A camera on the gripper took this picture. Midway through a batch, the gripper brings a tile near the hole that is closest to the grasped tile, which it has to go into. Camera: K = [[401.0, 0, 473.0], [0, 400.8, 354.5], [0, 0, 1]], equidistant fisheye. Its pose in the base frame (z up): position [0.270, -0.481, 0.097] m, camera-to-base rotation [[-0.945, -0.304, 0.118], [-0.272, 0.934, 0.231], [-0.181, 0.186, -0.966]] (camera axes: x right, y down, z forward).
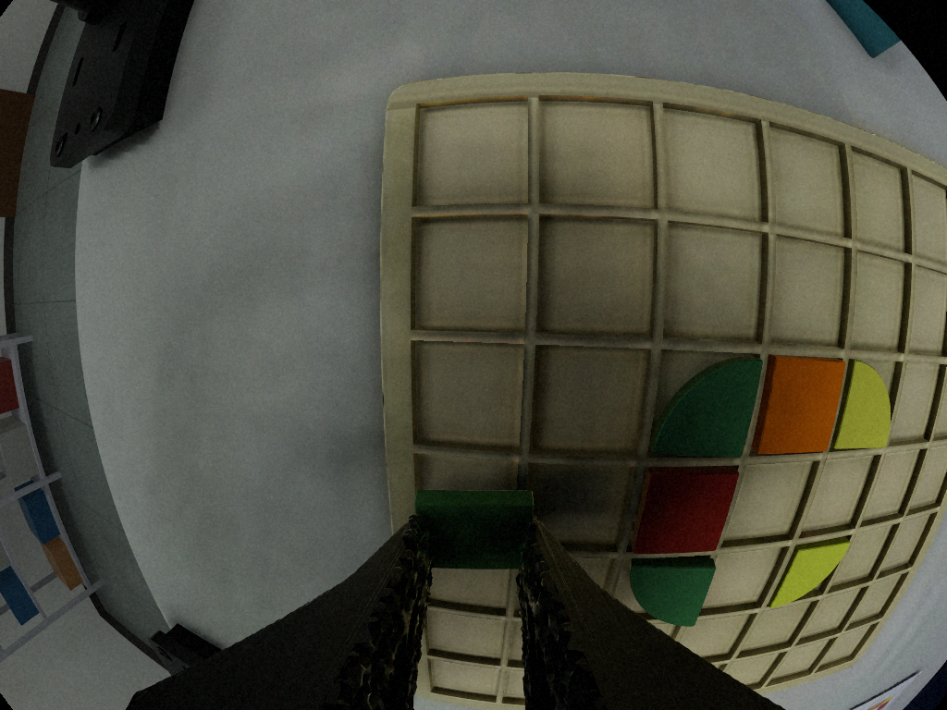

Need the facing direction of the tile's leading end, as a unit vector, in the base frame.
[0.21, -0.22, -0.95]
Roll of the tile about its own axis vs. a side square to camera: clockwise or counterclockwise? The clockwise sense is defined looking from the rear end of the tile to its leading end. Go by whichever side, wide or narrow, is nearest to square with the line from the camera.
counterclockwise
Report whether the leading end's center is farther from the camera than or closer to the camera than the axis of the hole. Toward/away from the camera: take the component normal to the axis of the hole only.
closer
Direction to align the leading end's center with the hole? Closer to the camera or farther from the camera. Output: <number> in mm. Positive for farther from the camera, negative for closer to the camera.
1.5
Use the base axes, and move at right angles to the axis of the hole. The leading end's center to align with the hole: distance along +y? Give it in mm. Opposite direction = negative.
1.5
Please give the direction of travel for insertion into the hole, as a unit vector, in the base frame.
[0.00, 0.00, -1.00]
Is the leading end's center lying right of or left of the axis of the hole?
right
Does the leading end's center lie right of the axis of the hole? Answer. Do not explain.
yes
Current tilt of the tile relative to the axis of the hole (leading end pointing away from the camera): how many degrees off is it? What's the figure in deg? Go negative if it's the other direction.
-13
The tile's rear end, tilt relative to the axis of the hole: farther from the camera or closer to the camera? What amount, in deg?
farther, 13°
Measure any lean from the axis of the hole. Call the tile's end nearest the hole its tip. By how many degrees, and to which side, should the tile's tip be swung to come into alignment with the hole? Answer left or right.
12 degrees, right
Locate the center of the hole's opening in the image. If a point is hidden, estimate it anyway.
(464, 503)
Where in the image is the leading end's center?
(475, 525)
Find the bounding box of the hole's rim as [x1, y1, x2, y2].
[412, 451, 518, 548]
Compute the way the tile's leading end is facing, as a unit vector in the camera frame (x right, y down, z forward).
[0.04, -0.45, 0.89]
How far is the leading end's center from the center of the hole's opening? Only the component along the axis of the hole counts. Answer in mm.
10.1 mm
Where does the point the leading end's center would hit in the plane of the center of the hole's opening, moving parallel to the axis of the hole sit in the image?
(482, 504)
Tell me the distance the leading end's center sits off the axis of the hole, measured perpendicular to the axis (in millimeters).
4.9 mm
